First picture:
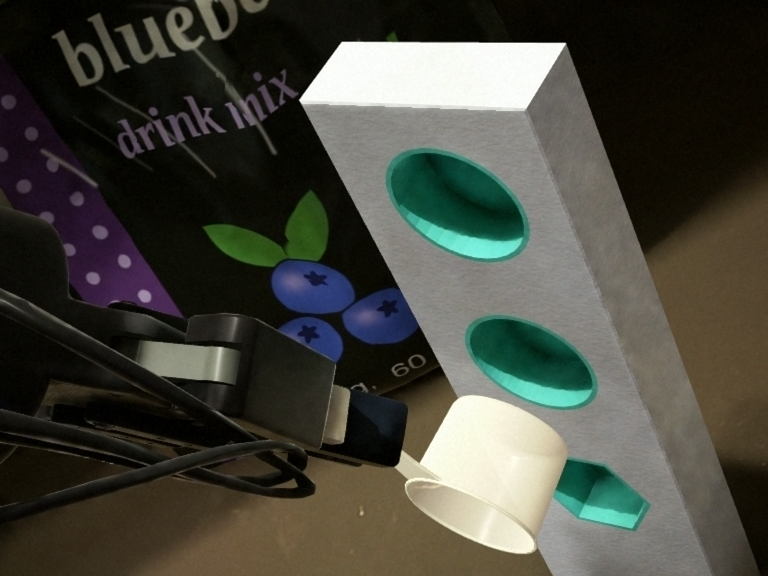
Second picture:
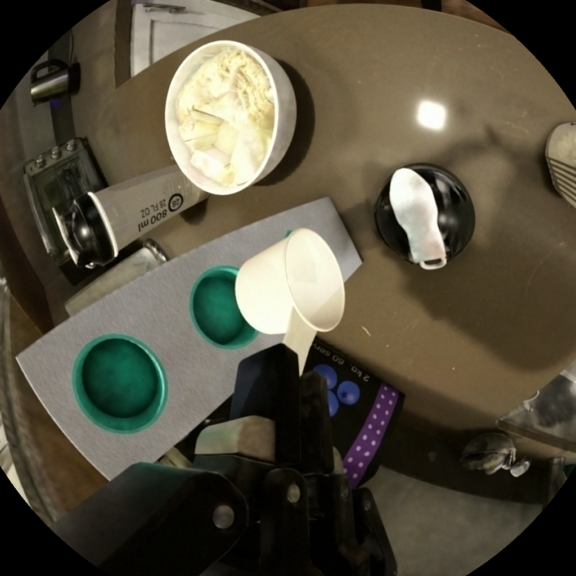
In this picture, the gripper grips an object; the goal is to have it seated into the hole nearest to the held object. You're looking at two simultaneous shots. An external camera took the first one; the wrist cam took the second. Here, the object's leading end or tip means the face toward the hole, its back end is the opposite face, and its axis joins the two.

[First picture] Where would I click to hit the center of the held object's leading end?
(511, 426)
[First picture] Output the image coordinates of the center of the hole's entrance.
(530, 363)
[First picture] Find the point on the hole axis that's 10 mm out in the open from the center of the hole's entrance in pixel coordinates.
(518, 385)
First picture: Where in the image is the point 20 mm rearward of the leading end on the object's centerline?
(489, 475)
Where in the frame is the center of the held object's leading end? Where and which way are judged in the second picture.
(265, 295)
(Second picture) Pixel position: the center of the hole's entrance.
(230, 306)
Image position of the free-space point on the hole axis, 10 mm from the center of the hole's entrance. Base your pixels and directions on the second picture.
(238, 304)
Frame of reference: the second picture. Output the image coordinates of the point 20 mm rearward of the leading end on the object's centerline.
(292, 286)
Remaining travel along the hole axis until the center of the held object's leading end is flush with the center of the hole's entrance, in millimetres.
19 mm
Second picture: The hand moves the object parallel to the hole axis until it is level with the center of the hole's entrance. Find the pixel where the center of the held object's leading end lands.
(248, 300)
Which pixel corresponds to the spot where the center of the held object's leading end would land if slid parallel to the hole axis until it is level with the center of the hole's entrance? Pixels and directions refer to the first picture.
(533, 385)
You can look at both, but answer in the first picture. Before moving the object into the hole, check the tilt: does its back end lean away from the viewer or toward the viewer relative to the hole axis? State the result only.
away
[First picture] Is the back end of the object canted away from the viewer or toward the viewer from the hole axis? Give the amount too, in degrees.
away, 8 degrees
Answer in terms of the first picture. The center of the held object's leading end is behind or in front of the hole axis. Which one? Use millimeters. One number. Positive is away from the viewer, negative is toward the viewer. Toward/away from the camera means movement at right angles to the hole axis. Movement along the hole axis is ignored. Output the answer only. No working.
13
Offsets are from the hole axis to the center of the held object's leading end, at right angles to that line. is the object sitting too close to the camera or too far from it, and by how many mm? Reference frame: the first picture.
too far from the camera, 13 mm
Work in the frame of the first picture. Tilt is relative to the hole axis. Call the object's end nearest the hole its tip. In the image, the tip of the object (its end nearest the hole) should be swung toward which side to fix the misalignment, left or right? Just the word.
right
